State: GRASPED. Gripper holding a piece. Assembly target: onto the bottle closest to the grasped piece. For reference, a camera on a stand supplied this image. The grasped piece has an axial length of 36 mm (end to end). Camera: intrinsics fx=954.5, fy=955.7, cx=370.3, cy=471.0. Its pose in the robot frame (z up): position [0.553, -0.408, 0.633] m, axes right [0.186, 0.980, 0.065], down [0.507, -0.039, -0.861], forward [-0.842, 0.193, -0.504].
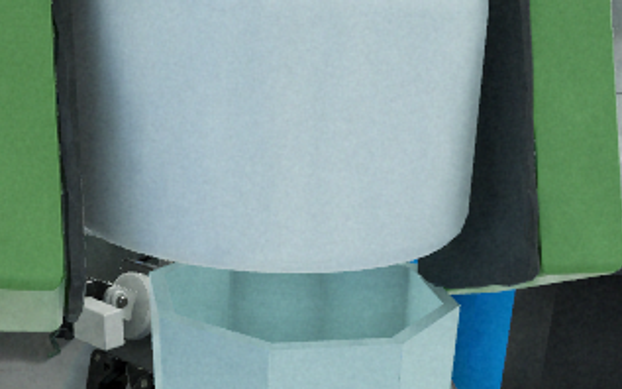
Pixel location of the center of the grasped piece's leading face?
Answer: (269, 215)

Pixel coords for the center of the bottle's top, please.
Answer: (302, 287)

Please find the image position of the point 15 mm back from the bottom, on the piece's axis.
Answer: (273, 31)

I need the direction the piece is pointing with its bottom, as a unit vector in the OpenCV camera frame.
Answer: [-0.07, 0.86, 0.51]

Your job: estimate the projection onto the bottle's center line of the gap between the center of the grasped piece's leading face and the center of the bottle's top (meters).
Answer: 0.0068 m

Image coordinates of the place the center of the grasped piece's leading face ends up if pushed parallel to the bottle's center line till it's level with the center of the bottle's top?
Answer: (268, 288)

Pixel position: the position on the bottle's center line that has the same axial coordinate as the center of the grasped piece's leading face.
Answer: (304, 215)

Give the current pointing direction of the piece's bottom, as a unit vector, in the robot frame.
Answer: [0.00, -0.01, -1.00]

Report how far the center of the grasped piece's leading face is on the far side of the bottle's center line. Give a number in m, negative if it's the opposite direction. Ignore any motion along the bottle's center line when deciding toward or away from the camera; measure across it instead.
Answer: -0.0006

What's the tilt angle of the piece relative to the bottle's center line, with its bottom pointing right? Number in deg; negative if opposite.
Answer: -0.5

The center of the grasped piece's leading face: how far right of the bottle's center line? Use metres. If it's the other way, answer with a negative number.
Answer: -0.0031

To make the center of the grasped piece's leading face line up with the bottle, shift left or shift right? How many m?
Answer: Right, 0.0031 m

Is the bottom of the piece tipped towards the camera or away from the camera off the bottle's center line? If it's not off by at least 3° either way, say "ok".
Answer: ok

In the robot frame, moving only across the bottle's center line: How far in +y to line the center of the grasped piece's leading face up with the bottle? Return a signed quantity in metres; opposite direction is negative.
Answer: 0.0031
